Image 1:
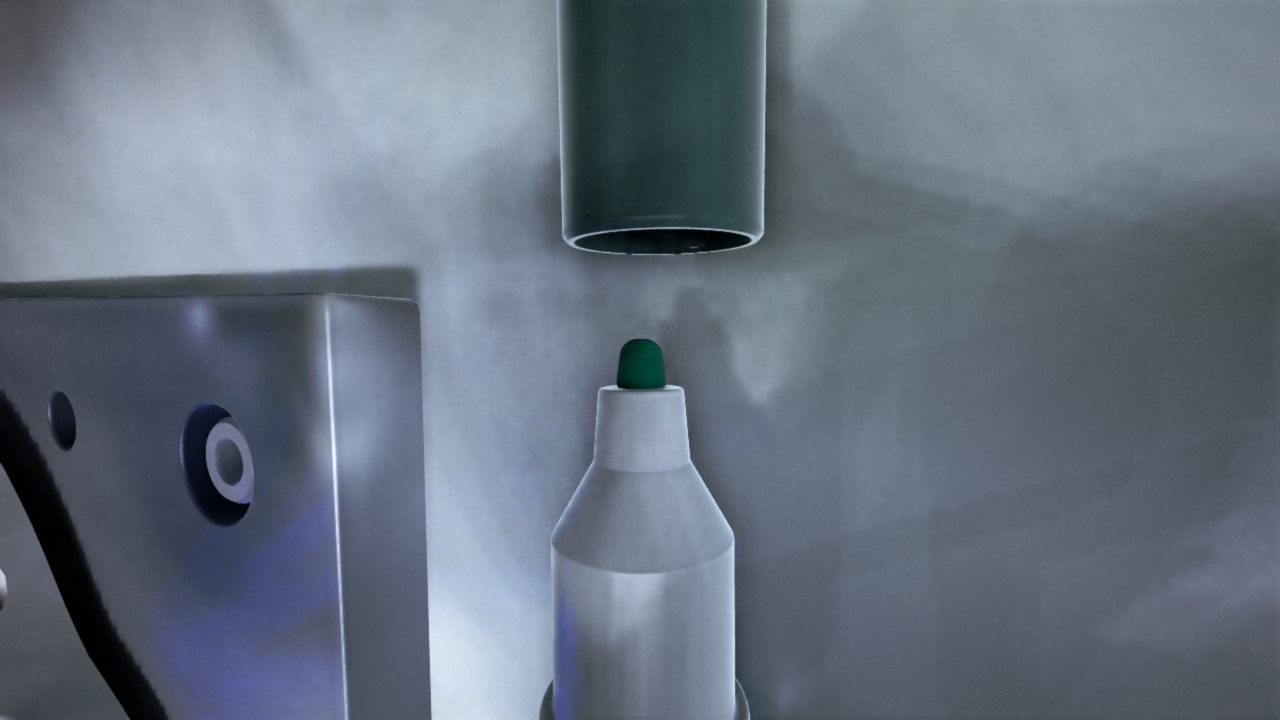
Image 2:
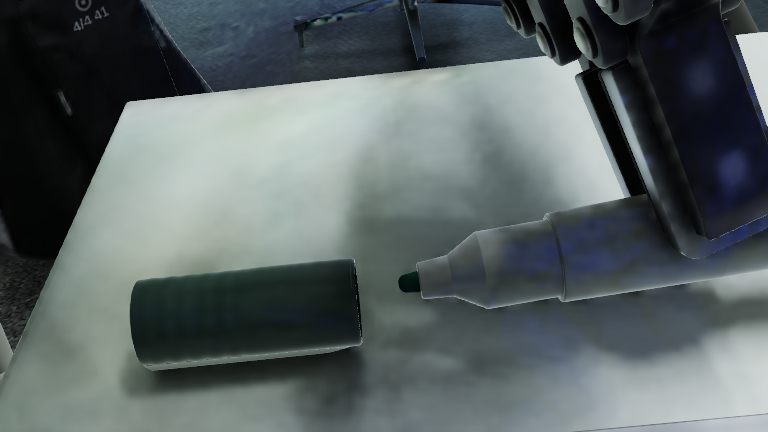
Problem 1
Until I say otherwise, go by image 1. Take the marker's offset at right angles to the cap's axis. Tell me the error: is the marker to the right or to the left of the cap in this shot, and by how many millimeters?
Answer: To the left, 2 millimeters
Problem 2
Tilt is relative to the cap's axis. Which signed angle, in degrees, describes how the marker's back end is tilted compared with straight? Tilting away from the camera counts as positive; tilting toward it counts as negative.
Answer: -4°
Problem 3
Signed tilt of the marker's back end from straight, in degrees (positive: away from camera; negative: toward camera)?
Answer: -4°
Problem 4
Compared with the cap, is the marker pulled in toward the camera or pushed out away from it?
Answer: Pulled in
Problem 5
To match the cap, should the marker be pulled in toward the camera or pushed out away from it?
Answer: Pushed out
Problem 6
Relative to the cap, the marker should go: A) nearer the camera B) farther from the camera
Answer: B
